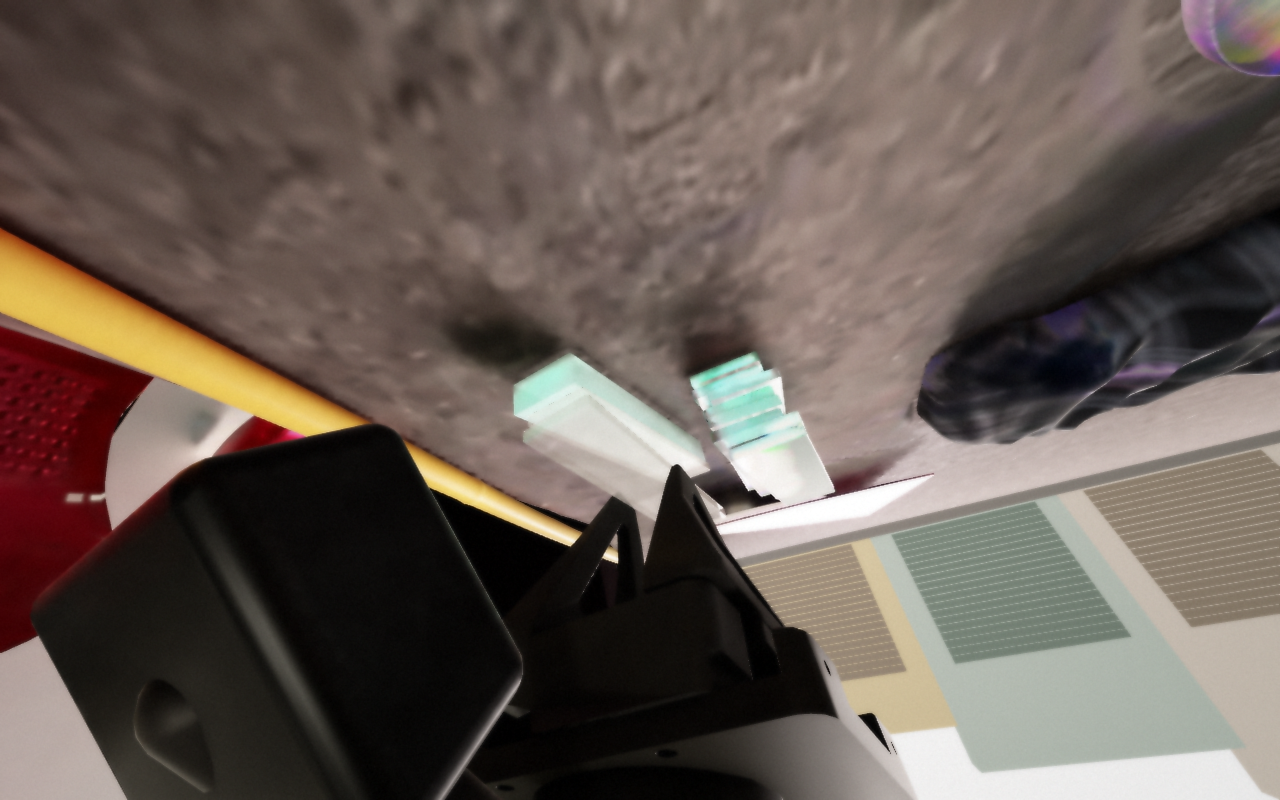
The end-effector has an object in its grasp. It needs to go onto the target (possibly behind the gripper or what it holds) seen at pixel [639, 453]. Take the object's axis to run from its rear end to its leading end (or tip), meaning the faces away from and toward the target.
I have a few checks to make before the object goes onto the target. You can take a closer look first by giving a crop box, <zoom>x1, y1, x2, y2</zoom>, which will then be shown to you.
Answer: <zoom>500, 310, 840, 650</zoom>
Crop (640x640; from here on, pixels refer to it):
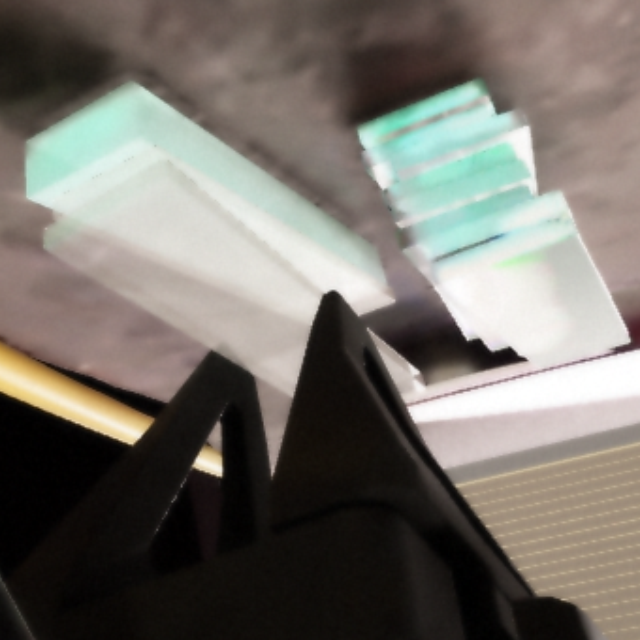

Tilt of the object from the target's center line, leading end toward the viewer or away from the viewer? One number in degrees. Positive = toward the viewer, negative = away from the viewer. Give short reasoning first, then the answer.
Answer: If it were straight, the object would be seen about 71° from end-on
It's seen about 59° from end-on
Its rear end leans 71 - 59 = 12° toward the viewer, so its leading end points away from the viewer
Answer: -12

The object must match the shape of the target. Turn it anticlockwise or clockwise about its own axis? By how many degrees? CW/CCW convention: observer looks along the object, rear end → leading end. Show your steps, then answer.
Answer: Across its leading end, its midline runs from [220, 339] to [323, 290]
Matched to the target, that would run from [221, 339] to [323, 289]
So it's rolled about 1° clockwise
Answer: 1° anticlockwise

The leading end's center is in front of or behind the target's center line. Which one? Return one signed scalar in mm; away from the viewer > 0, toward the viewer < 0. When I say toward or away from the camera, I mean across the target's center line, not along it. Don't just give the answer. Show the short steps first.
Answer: Leading end at [270, 315], target at [261, 270]
Gap along the axis ≈ 15.5 mm
Pushed straight on, it lands at [259, 256]
Its miss has a component of 13.9 px toward the viewer
Scale that way ≈ 1.58 px/mm
Offset = 13.9 / 1.58 = 8.8 mm
Answer: -8.8
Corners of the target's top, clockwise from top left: [48, 220], [159, 163], [398, 302], [319, 330]
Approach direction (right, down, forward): [-0.17, -0.84, 0.51]
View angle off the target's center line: 67°
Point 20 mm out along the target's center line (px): [275, 344]
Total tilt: 12°
